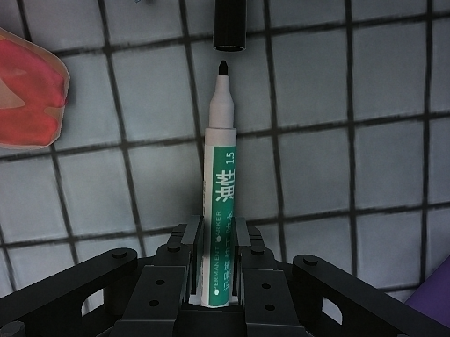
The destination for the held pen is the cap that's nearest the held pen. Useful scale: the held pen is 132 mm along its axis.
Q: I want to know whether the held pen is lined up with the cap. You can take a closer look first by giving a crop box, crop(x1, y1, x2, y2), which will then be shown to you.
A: crop(160, 20, 270, 130)
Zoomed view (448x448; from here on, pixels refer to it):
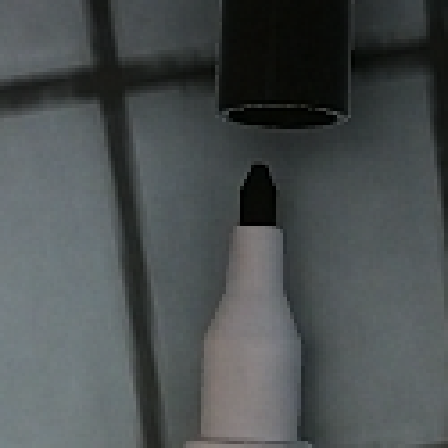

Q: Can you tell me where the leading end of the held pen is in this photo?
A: (259, 164)

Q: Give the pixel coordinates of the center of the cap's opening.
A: (282, 117)

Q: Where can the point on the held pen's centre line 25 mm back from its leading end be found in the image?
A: (251, 386)

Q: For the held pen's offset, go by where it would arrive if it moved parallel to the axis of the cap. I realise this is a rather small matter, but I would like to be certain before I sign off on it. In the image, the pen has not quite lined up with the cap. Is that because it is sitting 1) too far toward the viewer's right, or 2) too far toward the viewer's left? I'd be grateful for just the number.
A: 2

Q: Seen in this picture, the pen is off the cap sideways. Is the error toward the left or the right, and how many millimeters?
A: Toward the left, 2.5 mm

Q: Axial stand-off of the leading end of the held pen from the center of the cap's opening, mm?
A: 4.7 mm

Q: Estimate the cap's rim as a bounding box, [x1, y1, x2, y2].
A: [230, 106, 336, 127]

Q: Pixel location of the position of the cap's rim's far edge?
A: (282, 127)

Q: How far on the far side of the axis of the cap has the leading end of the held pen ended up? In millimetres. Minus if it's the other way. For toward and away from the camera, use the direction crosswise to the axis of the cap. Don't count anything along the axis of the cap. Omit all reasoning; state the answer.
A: +2.3

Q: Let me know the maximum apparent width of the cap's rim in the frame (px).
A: 106 px

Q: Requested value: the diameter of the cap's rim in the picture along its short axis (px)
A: 20 px

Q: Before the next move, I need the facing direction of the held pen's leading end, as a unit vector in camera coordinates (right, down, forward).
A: [0.04, -0.98, -0.18]

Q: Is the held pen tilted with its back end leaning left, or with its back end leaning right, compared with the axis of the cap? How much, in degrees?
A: Left, 1°

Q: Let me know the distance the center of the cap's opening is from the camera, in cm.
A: 14.8 cm

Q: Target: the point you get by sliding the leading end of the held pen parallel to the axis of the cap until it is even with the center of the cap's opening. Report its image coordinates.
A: (260, 120)

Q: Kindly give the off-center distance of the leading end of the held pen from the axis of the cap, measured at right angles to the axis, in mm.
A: 3.4 mm
